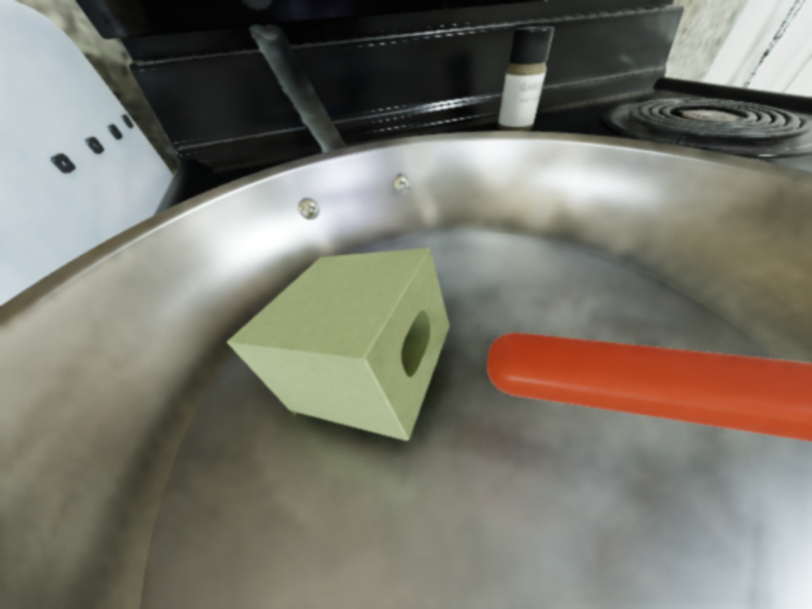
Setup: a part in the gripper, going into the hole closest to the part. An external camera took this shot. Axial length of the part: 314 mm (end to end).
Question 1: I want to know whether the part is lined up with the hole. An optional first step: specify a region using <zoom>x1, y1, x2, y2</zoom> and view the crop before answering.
<zoom>360, 80, 790, 510</zoom>
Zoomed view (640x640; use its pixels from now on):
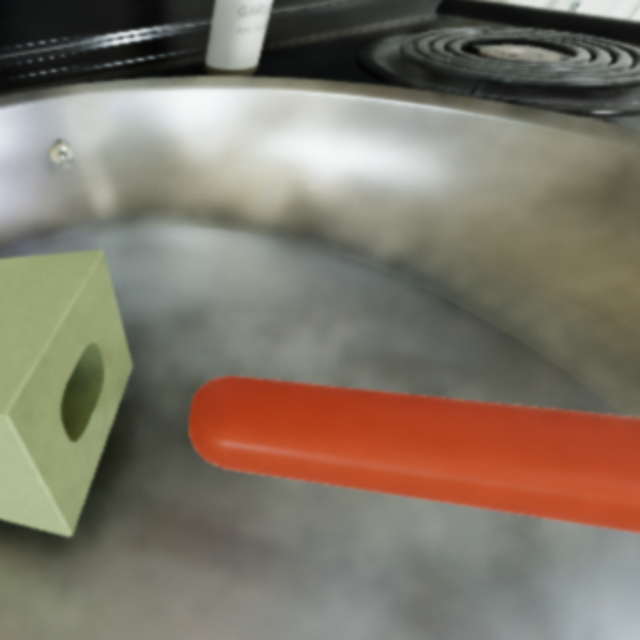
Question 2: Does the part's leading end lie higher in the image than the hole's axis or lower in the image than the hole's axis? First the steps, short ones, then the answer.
Leading end at (191, 414), hole at (84, 389)
Gap along the axis ≈ 20.6 mm
Pushed straight in, it lands at (80, 404)
Its miss has a component of 14.5 px toward the bottom of the picture
Scale that way ≈ 5.23 px/mm
Offset = 14.5 / 5.23 = 2.8 mm
Final answer: Lower
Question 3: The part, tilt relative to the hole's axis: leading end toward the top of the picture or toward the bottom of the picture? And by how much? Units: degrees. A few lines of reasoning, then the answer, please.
Leading end at (191, 414)
30 mm back along its center line: (413, 444)
If it were straight, that would be at (418, 437)
The difference has a component of 7.9 px toward the bottom of the picture
At about 7.42 px/mm, that's 7.9 / 7.42 = 1.1 mm
Its back end leans asin(1.1 / 30) = 2° that way, so its leading end points toward the top of the picture
Final answer: Up, 2 deg
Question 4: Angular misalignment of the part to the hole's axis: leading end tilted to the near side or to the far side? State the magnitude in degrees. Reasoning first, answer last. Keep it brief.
Leading end at (191, 414)
30 mm back along its center line: (413, 444)
If it were straight, that would be at (418, 437)
The difference has a component of 4.7 px to the far side
At about 2.29 px/mm, that's 4.7 / 2.29 = 2.1 mm
Its back end leans asin(2.1 / 30) = 4° that way, so its leading end points to the near side
Final answer: Near side, 4 deg
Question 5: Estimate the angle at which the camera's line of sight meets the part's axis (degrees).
84 deg
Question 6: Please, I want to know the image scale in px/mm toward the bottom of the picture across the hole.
5.2
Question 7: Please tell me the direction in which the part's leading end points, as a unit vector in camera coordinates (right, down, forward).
[-0.92, -0.06, 0.39]
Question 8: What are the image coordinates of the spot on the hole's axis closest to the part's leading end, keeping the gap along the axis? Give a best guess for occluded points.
(193, 398)
